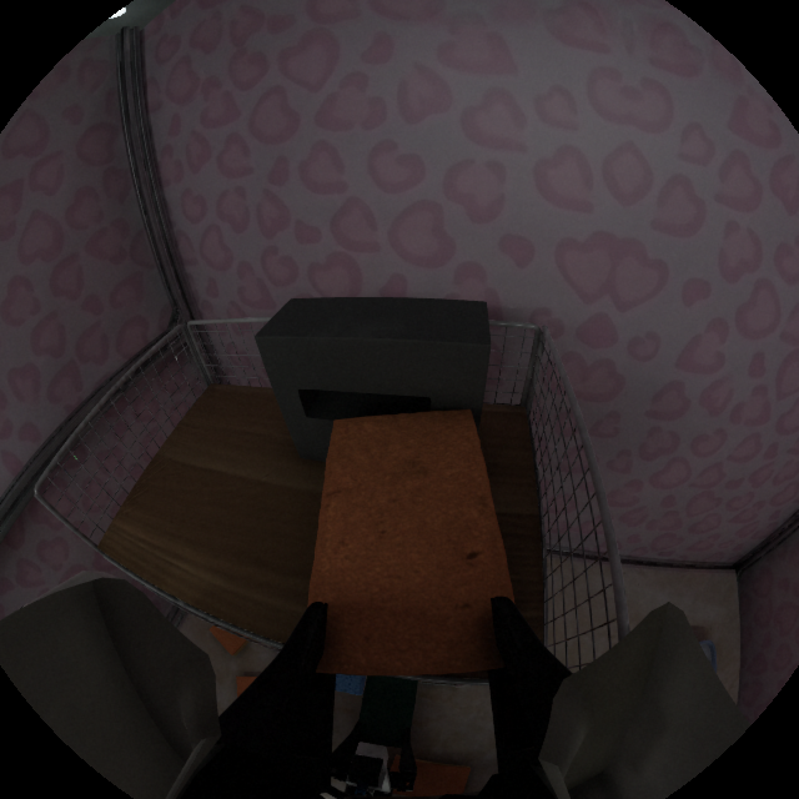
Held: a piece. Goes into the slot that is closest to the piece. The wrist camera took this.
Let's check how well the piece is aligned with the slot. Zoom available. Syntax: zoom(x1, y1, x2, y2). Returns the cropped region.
zoom(180, 329, 650, 799)
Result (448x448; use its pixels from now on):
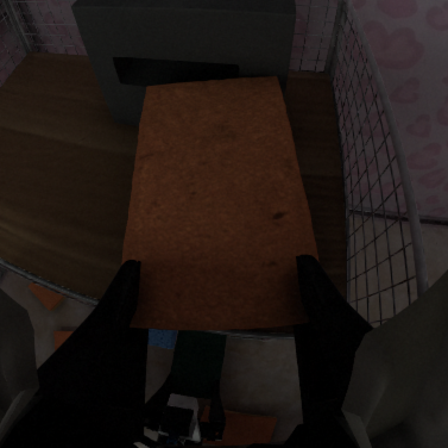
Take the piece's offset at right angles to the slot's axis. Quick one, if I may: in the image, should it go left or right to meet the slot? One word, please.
left
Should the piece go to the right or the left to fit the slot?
It should go to the left.
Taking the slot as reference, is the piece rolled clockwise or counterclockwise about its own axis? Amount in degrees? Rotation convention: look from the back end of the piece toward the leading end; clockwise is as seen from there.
0.7 degrees counterclockwise
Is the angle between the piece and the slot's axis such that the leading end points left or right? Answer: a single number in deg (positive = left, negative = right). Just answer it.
10.6
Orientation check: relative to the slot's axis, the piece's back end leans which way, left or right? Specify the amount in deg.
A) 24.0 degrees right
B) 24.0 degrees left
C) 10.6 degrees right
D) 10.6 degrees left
C
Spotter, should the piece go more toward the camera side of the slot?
No
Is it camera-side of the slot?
Yes.
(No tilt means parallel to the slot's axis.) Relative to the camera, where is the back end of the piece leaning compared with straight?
Toward the camera
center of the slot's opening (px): (174, 76)
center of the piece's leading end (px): (212, 90)
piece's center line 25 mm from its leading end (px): (213, 128)
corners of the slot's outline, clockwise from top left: (111, 55), (239, 64), (238, 96), (120, 84)
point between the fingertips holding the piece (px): (218, 258)
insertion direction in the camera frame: [0.18, -0.66, 0.73]
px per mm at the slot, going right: 1.8
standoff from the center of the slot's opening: 7.5 mm
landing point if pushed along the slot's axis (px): (214, 80)
